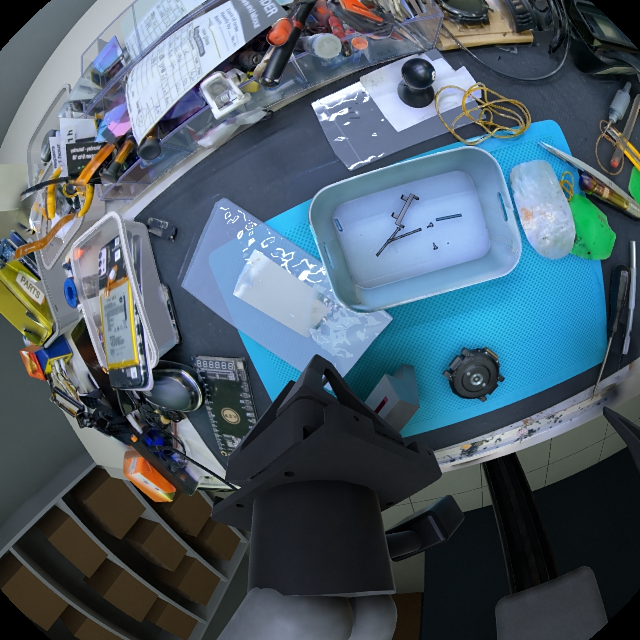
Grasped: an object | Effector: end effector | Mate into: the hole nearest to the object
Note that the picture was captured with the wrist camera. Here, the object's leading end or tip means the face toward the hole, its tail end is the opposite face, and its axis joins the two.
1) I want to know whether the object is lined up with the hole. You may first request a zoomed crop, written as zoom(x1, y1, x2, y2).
zoom(300, 350, 410, 460)
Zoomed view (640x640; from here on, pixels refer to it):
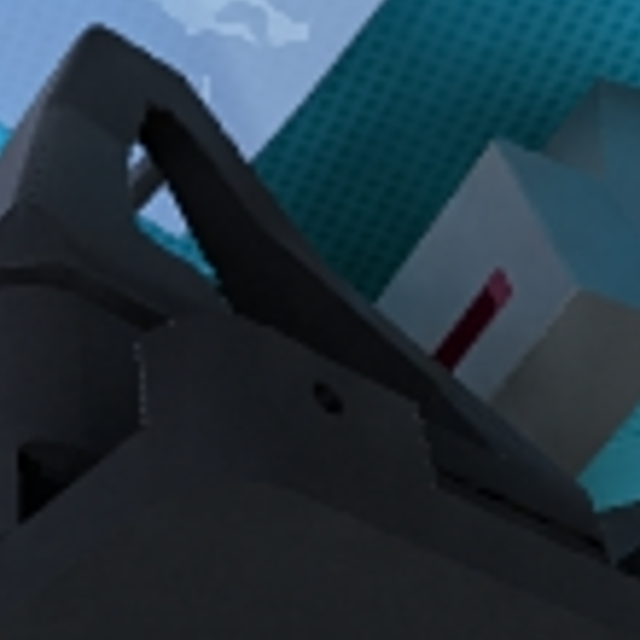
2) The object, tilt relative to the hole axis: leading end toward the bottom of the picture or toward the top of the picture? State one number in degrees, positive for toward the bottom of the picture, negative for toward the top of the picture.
10
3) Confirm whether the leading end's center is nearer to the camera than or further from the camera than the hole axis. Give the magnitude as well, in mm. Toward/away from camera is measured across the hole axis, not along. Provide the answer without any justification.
14.7 mm further
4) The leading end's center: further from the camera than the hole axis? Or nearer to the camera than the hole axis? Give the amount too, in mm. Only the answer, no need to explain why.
14.7 mm further
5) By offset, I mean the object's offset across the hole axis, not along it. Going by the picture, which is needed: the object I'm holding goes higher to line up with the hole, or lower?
lower
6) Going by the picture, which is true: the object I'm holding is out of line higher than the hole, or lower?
higher
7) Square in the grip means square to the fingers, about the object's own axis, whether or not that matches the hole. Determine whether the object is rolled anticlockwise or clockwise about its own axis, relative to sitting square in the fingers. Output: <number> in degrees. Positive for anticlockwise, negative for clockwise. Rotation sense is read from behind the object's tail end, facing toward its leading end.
5
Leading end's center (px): (168, 228)
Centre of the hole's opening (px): (429, 379)
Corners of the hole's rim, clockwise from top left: (487, 285), (498, 309), (372, 469), (364, 444)
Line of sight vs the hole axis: 58°
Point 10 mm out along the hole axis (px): (362, 356)
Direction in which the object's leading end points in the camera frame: [0.79, 0.57, 0.20]
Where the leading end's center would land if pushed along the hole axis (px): (390, 312)
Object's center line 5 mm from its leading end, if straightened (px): (133, 214)
